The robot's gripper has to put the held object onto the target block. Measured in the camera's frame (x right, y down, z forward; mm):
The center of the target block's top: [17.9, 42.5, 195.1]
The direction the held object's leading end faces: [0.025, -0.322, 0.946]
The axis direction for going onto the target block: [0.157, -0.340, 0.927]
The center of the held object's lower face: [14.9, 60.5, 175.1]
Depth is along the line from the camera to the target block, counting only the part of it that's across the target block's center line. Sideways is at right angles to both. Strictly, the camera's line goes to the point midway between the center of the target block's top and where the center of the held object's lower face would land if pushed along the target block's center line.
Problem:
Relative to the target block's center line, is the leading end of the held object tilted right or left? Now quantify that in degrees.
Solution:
7° left

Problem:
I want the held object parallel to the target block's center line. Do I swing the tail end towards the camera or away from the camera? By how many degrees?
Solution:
2° away

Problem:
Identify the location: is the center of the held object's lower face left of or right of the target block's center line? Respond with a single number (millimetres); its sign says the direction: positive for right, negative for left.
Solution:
1.7

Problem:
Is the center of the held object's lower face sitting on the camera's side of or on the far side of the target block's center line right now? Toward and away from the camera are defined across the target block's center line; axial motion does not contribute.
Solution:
Far side
